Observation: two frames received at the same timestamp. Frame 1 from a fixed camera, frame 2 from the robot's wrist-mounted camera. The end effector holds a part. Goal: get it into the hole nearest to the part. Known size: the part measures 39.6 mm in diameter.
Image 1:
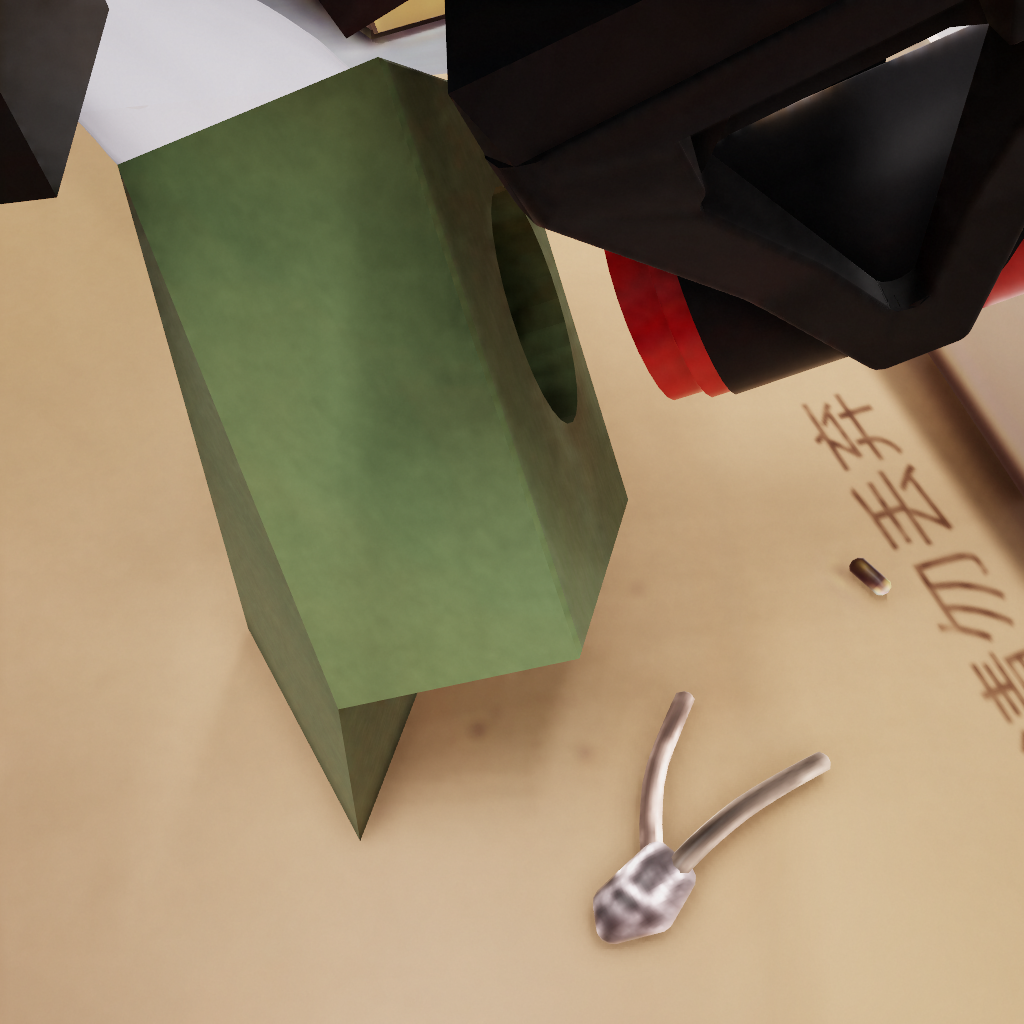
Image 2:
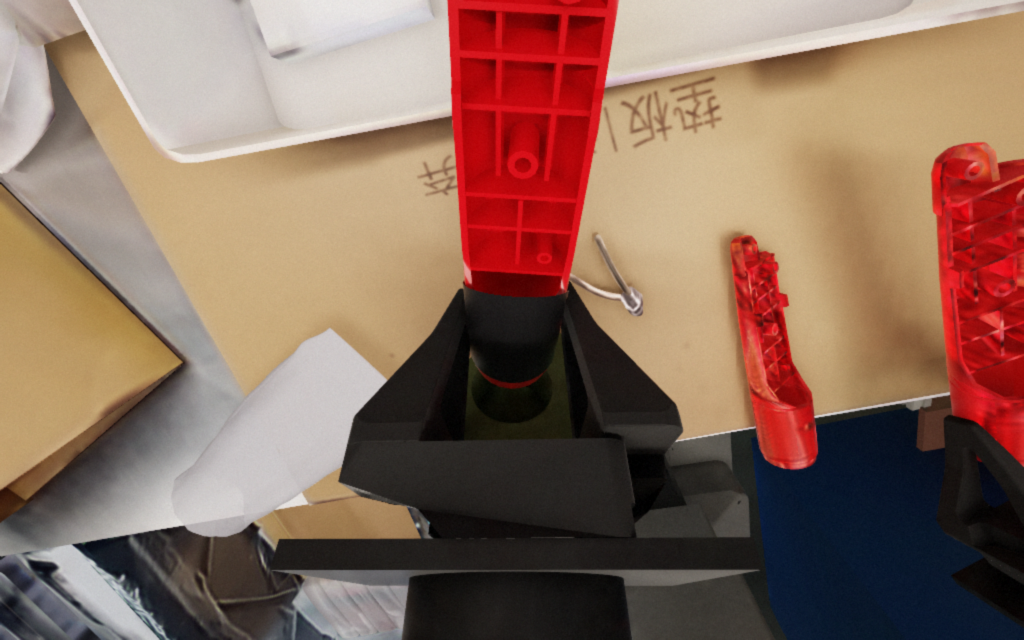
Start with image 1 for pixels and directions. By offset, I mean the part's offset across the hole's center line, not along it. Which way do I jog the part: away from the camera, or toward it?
toward

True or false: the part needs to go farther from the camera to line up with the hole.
False

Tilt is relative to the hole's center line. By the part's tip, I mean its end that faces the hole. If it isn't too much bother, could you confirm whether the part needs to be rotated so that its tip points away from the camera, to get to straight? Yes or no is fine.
No

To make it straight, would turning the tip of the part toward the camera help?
Yes

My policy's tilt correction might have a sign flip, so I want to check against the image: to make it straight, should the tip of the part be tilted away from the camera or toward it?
The tip should be tilted toward the camera.

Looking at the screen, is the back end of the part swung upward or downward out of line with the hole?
upward

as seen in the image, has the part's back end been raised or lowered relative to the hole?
it's been raised.

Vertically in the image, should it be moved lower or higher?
Higher

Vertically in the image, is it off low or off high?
Low

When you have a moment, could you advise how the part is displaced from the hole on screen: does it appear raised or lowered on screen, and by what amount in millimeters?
Lowered, 4.5 mm
